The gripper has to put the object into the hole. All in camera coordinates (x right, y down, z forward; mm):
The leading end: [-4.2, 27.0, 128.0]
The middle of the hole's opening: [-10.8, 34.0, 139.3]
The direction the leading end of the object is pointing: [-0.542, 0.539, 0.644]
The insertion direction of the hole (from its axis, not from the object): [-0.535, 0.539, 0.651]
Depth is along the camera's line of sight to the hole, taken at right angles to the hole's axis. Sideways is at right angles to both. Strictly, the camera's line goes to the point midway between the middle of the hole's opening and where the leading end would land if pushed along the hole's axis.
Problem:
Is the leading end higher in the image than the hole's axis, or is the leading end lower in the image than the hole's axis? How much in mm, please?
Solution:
Lower, 0.3 mm
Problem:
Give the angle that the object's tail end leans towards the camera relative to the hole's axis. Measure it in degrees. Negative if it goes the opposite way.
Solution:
-1
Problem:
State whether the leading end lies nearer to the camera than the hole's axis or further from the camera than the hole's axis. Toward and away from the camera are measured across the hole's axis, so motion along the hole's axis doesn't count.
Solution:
Nearer
